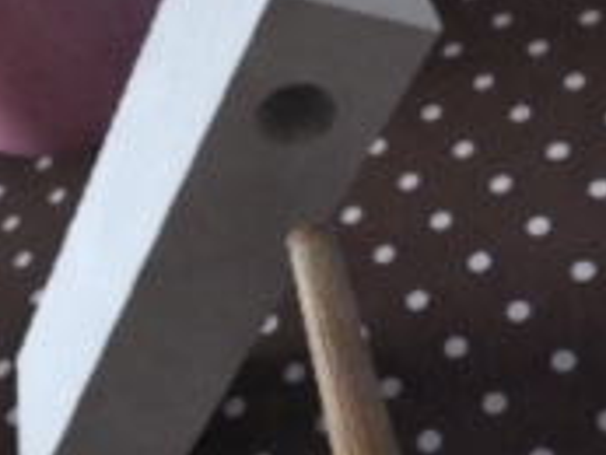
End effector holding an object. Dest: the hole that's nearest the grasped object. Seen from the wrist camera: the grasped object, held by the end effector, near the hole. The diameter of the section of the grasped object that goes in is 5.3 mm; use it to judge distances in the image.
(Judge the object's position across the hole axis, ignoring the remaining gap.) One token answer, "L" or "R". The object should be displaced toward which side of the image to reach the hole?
R
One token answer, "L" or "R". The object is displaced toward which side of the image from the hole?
L
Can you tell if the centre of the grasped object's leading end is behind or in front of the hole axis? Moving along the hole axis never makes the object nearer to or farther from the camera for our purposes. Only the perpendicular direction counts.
Behind
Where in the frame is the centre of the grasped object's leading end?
(310, 235)
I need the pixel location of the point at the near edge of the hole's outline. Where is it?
(286, 85)
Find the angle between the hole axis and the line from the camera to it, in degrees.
43°
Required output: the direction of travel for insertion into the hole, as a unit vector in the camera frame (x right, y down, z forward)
[-0.19, -0.69, 0.70]
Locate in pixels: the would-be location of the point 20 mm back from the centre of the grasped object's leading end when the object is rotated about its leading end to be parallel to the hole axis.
(356, 393)
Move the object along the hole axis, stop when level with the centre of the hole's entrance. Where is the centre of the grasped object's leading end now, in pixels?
(280, 131)
